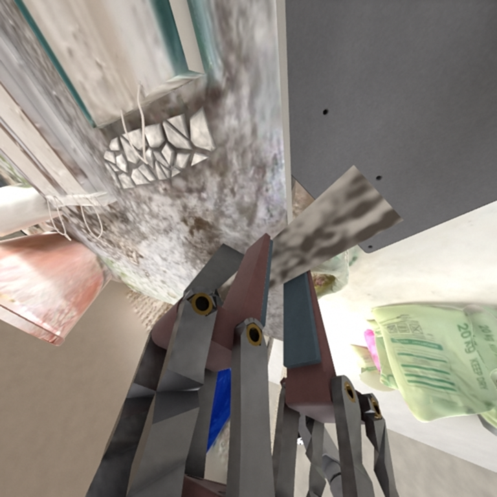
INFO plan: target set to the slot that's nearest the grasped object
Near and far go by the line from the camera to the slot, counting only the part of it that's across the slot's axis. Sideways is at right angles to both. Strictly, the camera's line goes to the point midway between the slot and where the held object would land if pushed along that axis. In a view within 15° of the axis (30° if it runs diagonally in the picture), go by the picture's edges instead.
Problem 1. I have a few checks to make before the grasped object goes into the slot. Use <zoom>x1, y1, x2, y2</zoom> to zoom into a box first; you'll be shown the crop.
<zoom>170, 220, 310, 360</zoom>
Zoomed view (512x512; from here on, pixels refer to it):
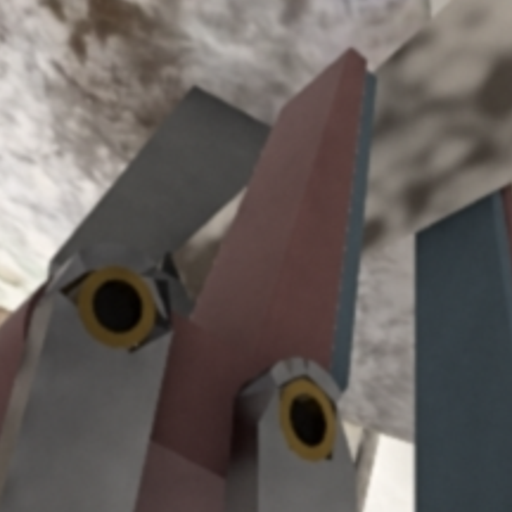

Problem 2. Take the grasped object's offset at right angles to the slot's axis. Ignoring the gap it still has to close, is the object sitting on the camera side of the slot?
Yes

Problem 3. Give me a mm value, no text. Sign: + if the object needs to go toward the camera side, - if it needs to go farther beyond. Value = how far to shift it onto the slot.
-7

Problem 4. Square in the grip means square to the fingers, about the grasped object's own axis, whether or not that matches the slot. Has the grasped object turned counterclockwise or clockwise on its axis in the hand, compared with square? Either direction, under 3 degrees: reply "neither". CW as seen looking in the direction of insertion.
clockwise

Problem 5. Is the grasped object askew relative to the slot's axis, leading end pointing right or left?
left

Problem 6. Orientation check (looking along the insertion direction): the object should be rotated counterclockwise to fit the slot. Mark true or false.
True

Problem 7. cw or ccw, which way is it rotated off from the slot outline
cw

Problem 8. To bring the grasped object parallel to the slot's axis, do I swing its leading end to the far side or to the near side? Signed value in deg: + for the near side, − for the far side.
-10

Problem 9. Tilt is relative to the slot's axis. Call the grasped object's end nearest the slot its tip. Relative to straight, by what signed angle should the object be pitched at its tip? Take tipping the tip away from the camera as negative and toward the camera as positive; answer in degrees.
-10°

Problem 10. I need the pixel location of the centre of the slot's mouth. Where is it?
(210, 286)

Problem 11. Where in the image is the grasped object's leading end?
(191, 298)

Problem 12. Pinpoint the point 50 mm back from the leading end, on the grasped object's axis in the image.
(317, 209)

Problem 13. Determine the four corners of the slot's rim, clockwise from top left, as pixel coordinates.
(167, 251), (264, 305), (255, 323), (156, 267)

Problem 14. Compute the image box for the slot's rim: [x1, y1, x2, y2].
[156, 251, 264, 323]

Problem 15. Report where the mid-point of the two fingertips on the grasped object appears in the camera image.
(397, 154)

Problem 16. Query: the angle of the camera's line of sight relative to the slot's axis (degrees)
27 degrees

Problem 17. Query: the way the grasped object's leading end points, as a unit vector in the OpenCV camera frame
[-0.63, 0.56, 0.53]

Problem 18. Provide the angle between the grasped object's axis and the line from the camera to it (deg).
39 degrees

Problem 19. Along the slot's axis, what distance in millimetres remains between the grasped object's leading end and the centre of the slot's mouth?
2 mm

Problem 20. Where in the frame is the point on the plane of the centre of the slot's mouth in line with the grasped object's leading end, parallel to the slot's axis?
(189, 302)

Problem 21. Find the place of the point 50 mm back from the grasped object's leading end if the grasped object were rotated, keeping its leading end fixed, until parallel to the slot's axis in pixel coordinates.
(243, 196)

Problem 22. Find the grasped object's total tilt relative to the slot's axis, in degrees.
21 degrees
